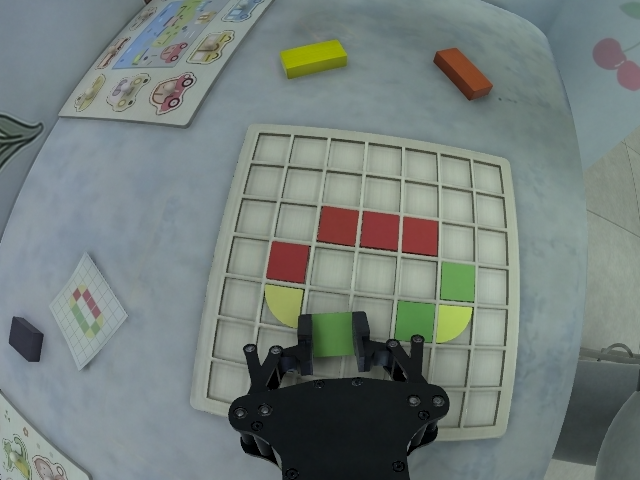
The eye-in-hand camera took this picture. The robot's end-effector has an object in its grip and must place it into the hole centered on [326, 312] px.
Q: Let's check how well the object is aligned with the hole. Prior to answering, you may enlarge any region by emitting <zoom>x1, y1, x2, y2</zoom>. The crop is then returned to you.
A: <zoom>230, 240, 400, 410</zoom>
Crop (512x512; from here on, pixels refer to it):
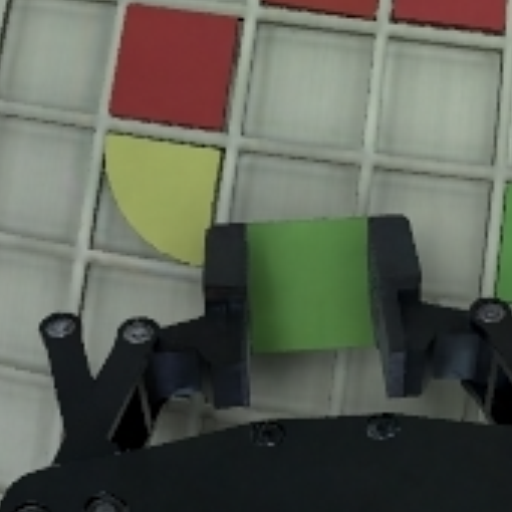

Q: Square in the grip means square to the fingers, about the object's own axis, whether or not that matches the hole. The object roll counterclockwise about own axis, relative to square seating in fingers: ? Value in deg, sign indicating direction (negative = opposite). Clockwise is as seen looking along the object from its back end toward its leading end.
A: 0

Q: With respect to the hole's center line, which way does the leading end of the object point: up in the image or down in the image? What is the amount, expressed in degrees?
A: Can't tell exactly from this view: somewhere between 15° up and 26° down. A closer look or another angle would help.

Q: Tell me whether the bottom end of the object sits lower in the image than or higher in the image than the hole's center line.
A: lower

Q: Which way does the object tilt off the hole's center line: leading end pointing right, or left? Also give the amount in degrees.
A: Unclear from this view: probably between 23° left and 18° right. A closer look or another angle would help.

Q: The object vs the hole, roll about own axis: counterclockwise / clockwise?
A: counterclockwise

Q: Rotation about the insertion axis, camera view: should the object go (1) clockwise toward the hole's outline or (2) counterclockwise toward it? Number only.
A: 1
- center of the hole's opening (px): x=291, y=218
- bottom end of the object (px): x=308, y=283
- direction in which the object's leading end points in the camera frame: [0.01, 0.20, 0.98]
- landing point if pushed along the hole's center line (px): x=308, y=282
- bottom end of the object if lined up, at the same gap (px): x=290, y=214
